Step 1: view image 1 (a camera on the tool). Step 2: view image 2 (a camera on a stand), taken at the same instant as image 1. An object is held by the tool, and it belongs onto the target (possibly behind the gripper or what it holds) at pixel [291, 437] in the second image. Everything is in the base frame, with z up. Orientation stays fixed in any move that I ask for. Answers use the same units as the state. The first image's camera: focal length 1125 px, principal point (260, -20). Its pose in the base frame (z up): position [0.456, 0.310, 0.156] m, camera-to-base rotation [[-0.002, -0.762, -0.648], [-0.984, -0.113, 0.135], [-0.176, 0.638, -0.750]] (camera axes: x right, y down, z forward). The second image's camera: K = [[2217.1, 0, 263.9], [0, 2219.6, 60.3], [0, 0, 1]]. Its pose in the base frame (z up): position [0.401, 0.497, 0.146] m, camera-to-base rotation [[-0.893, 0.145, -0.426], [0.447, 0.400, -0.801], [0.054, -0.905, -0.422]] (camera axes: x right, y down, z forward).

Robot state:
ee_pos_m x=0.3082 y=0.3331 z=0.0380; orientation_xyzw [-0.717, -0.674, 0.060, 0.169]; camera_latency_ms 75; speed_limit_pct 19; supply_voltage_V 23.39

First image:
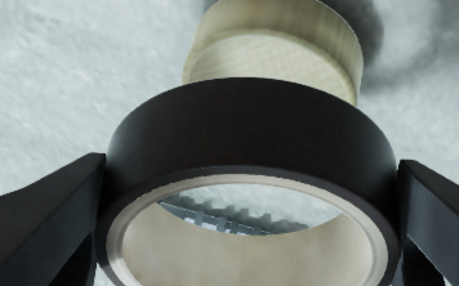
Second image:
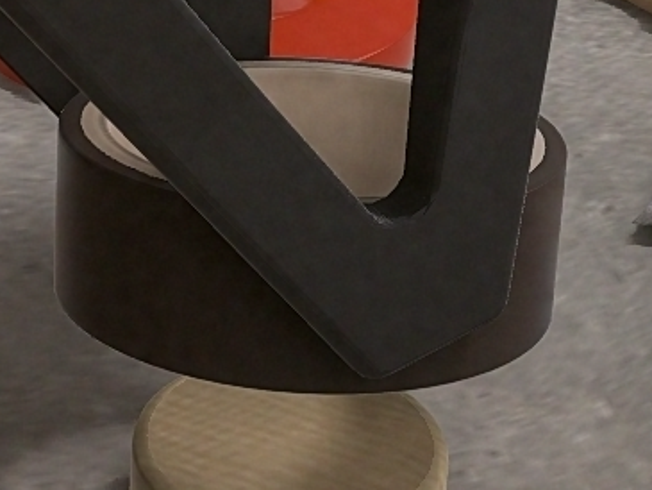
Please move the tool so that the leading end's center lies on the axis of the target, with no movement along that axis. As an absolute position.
x=0.3085 y=0.3333 z=0.0380
